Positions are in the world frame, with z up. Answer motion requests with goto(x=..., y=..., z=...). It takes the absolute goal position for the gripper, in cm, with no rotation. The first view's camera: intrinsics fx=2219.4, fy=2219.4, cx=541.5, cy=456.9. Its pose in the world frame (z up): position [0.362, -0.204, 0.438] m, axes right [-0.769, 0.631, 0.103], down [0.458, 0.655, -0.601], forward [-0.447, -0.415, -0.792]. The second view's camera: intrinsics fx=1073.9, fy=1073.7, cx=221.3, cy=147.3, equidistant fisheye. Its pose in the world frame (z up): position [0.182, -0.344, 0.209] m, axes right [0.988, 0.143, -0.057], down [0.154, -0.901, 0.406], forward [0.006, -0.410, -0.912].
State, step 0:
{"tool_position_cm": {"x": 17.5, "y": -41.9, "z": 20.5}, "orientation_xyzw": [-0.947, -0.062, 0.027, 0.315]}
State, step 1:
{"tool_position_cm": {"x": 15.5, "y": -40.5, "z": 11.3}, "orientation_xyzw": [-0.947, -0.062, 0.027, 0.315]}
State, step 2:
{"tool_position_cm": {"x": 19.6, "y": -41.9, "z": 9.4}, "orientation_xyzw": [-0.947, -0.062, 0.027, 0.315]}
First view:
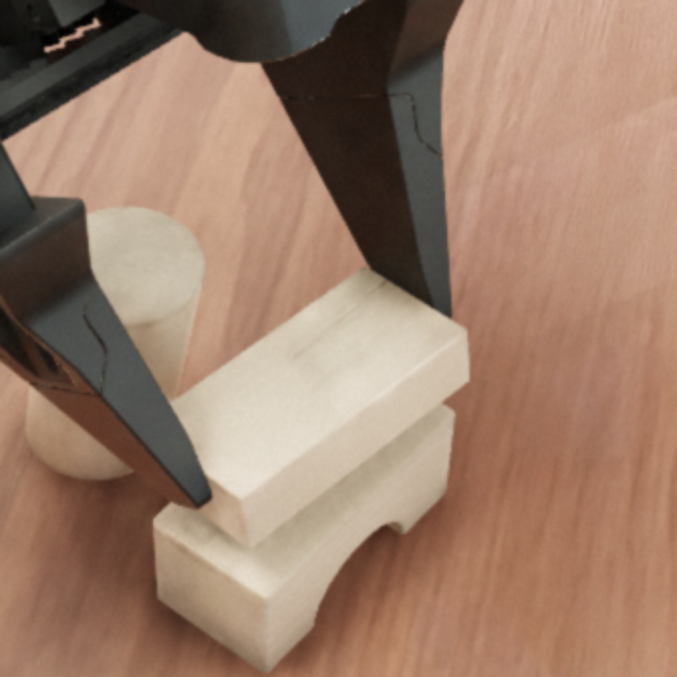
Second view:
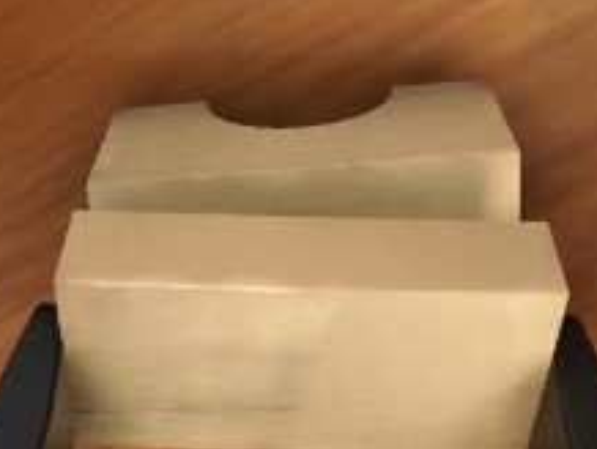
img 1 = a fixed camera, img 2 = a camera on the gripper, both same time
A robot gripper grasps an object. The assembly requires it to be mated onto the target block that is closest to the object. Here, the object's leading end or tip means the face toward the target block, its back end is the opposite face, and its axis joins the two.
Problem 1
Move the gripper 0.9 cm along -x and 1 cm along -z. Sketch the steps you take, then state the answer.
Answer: Now at {"x": 19.6, "y": -41.9, "z": 9.4}
Move by {"x": -0.9, "y": 0.0, "z": -1.0}
x: 19.6 - 0.9 = 18.7
y: -41.9 + 0.0 = -41.9
z: 9.4 - 1.0 = 8.4
Answer: goto(x=18.7, y=-41.9, z=8.4)
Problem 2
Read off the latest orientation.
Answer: [-0.947, -0.062, 0.027, 0.315]
